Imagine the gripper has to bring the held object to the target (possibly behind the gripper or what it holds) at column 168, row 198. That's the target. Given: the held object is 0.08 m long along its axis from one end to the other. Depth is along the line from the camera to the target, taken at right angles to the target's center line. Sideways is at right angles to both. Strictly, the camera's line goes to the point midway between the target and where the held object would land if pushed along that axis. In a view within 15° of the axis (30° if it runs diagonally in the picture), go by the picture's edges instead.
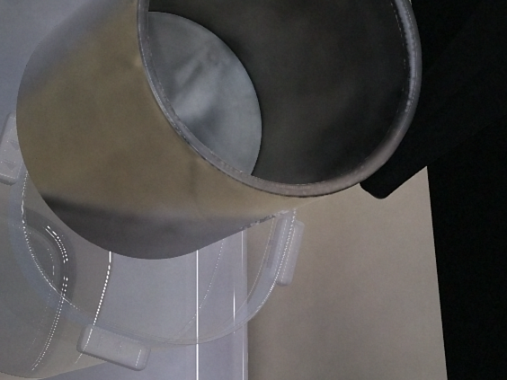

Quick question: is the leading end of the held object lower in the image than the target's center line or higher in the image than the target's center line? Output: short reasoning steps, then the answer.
Leading end at (144, 128), target at (168, 198)
Gap along the axis ≈ 3.9 mm
Pushed straight in, it lands at (138, 131)
Its miss has a component of 72.6 px toward the top of the picture
Scale that way ≈ 3.81 px/mm
Offset = 72.6 / 3.81 = 19.1 mm
=> Higher
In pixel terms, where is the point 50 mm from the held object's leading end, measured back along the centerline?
(227, 76)
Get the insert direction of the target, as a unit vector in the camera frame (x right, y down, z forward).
[-0.47, 0.18, 0.87]
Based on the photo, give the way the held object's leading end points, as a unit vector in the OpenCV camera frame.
[-0.47, 0.19, 0.86]
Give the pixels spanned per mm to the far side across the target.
3.4
